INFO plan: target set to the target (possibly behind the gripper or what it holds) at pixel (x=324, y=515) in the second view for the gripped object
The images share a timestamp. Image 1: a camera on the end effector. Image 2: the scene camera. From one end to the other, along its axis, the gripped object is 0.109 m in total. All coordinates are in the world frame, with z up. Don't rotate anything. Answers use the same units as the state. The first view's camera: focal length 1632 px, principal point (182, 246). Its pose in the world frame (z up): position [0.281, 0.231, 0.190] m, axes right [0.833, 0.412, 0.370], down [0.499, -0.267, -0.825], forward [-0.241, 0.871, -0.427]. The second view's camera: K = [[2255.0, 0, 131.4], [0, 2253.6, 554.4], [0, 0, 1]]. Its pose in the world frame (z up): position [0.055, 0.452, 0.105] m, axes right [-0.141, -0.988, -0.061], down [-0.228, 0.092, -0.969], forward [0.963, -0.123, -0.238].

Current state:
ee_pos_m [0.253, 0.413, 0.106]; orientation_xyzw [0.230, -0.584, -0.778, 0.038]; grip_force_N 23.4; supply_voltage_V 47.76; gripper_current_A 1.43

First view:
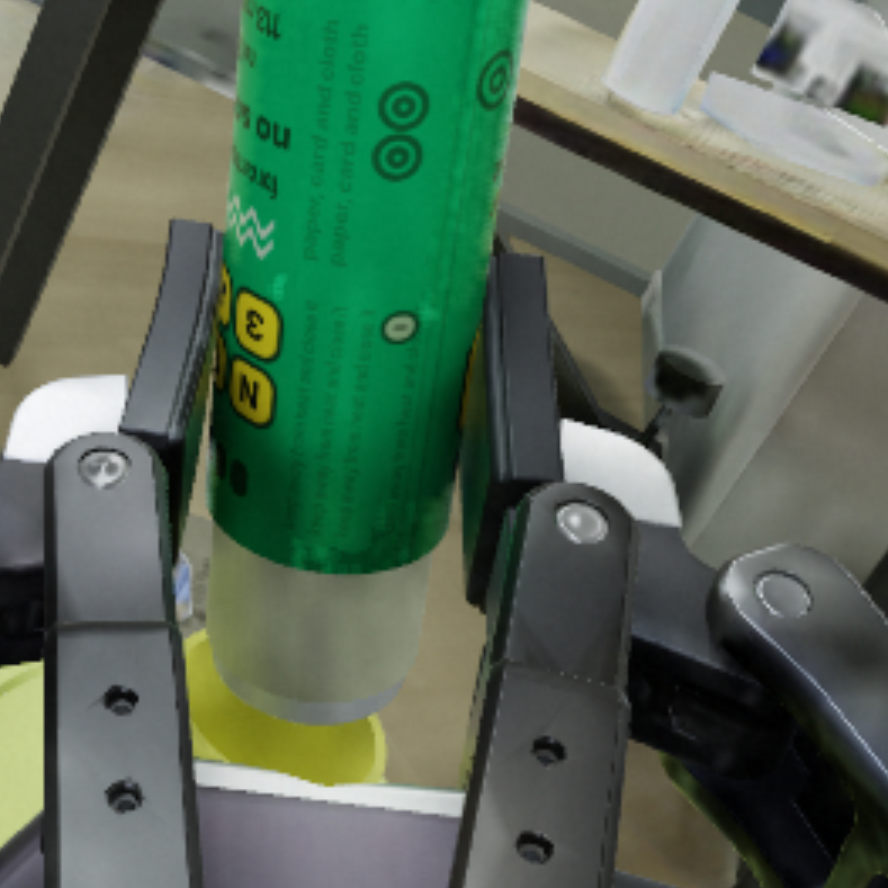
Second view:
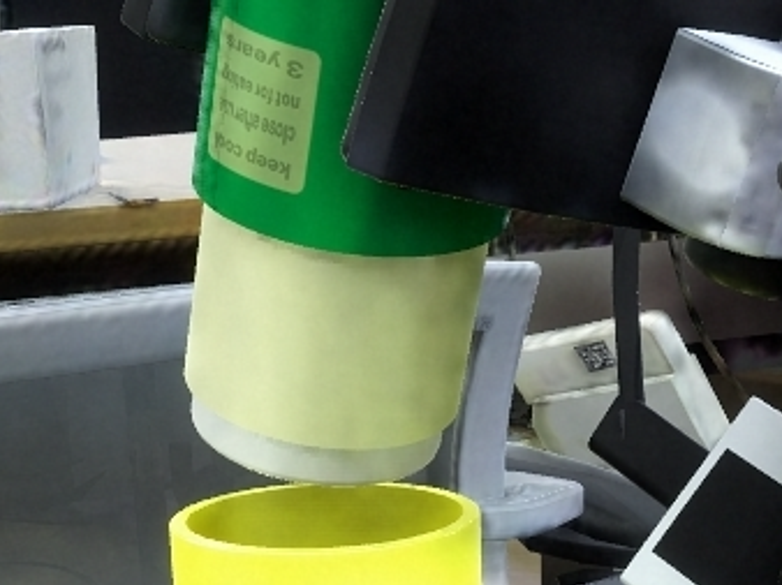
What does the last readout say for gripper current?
1.43 A

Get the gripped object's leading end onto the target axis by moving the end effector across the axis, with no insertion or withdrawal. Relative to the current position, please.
[0.000, -0.001, 0.000]

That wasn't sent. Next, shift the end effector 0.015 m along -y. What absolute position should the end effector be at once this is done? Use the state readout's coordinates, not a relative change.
[0.253, 0.398, 0.106]
